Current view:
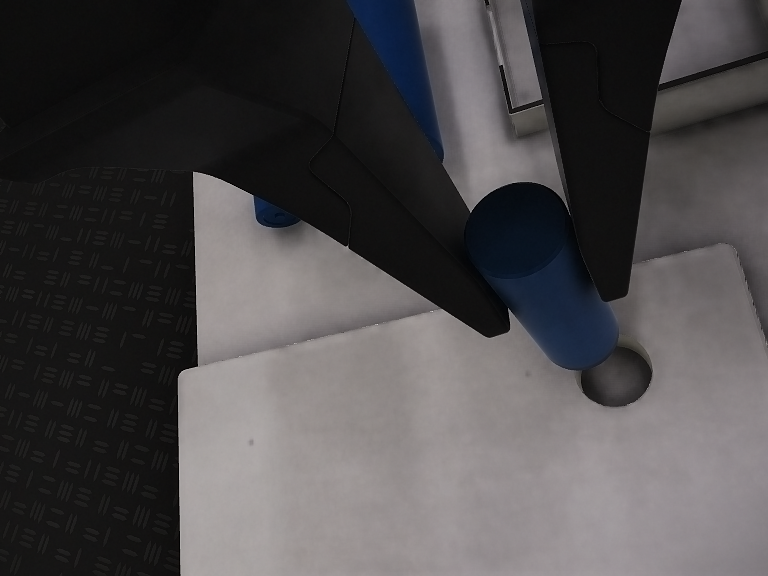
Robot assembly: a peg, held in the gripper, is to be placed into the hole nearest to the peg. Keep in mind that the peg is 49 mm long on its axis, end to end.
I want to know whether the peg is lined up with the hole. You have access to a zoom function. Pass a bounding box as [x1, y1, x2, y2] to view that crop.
[420, 190, 740, 510]
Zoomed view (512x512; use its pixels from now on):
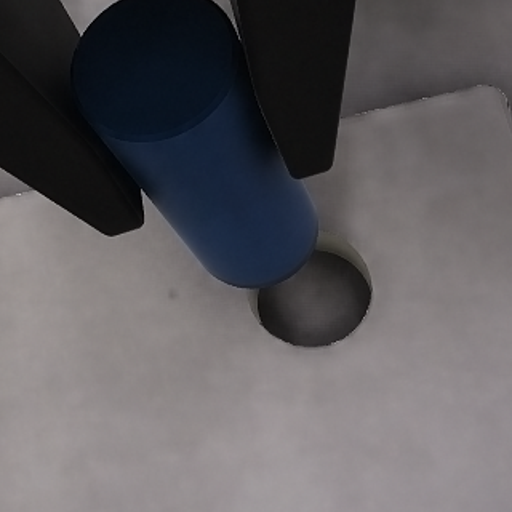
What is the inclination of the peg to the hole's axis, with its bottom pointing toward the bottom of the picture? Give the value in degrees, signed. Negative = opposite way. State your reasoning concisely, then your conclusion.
Bottom at (254,229)
30 mm back along its center line: (198,139)
If it were straight, that would be at (221,162)
The difference has a component of 26.4 px toward the top of the picture
At about 9.02 px/mm, that's 26.4 / 9.02 = 2.9 mm
Its back end leans asin(2.9 / 30) = 6° that way, so its bottom points toward the bottom of the picture
Answer: 6
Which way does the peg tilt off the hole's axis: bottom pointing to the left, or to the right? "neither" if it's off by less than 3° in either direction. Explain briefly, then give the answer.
Bottom at (254,229)
30 mm back along its center line: (198,139)
If it were straight, that would be at (221,162)
The difference has a component of 21.5 px to the left
At about 9.69 px/mm, that's 21.5 / 9.69 = 2.2 mm
Its back end leans asin(2.2 / 30) = 4° that way, so its bottom points to the right
Answer: Right
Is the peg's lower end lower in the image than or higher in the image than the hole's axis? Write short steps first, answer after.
Bottom at (254,229), hole at (307,287)
Gap along the axis ≈ 20.8 mm
Pushed straight in, it lands at (270,263)
Its miss has a component of 27.0 px toward the top of the picture
Scale that way ≈ 6.87 px/mm
Offset = 27.0 / 6.87 = 3.9 mm
Answer: Higher
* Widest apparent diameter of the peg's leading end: 128 px
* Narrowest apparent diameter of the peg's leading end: 117 px
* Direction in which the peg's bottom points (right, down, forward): [0.43, 0.37, 0.82]
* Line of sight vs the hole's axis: 11°
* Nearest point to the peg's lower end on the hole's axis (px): (296,256)
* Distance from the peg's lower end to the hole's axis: 6.2 mm
